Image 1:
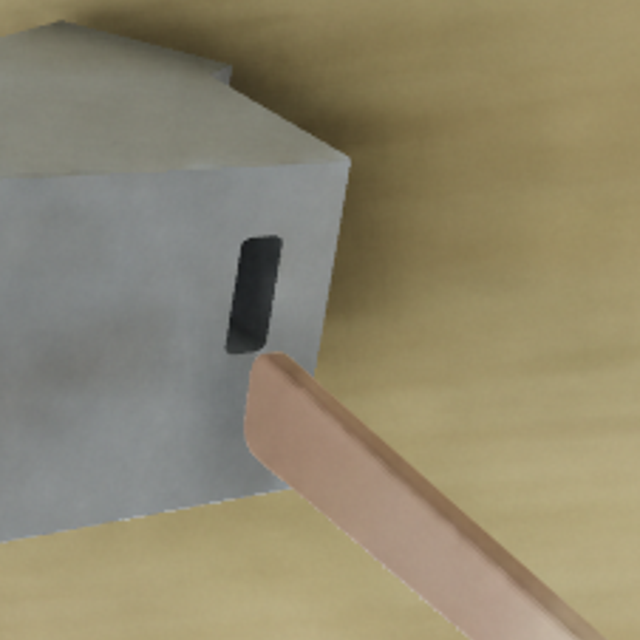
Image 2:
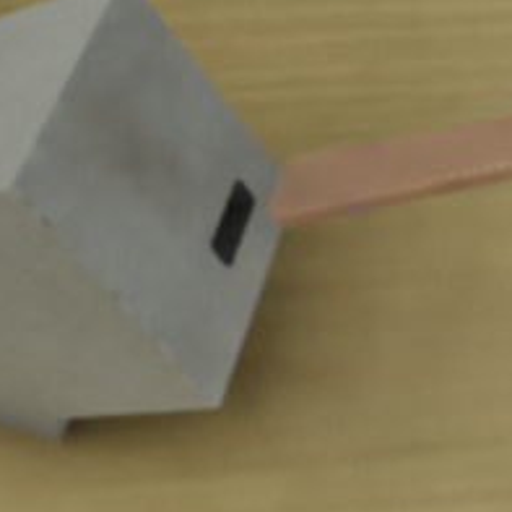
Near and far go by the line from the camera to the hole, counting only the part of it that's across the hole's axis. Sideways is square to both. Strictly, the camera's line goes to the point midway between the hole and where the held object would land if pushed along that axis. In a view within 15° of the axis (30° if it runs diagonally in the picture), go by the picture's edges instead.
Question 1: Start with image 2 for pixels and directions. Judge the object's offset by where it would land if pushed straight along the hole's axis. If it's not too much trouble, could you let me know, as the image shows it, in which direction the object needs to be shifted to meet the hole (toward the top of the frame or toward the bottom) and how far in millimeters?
Toward the bottom of the frame, 3.0 mm

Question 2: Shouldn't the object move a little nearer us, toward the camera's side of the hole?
No

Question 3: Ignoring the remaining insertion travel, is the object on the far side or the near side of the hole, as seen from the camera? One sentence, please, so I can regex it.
It is on the near side.

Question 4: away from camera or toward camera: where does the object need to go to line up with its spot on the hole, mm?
away from camera, 8.5 mm
